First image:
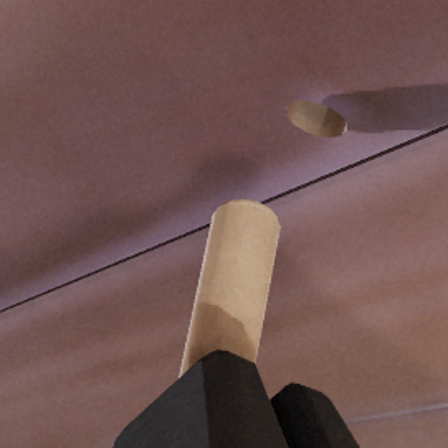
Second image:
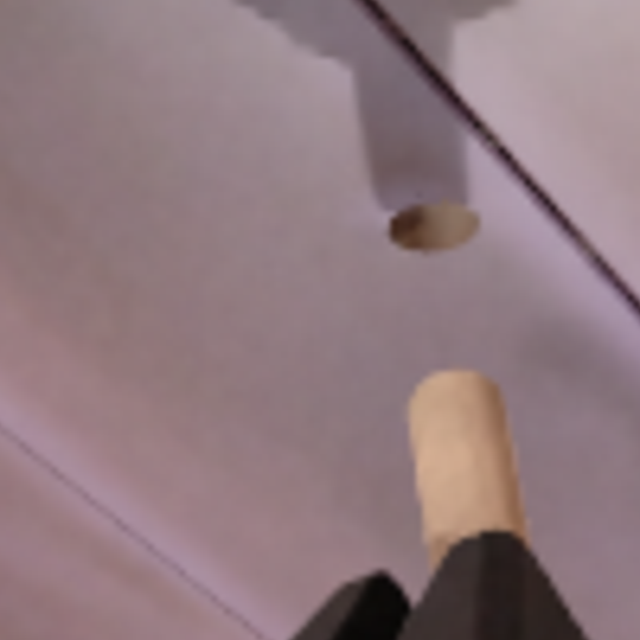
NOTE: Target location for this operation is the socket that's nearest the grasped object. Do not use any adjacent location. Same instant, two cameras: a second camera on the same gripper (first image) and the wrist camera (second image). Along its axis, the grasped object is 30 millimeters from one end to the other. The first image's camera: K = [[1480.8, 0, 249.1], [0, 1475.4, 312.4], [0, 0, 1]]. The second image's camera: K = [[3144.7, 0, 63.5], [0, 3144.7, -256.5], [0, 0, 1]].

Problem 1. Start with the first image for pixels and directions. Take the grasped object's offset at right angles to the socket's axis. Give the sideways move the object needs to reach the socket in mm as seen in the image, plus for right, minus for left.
+2.6 mm
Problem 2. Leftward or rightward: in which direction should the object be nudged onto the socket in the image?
Rightward
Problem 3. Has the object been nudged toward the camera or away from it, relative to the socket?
Away from it
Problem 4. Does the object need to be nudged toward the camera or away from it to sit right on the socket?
Toward it
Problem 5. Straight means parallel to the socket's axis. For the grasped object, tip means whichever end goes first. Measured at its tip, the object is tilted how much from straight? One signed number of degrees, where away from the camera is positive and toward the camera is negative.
+5°
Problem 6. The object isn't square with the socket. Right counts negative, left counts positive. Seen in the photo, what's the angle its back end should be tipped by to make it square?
8°
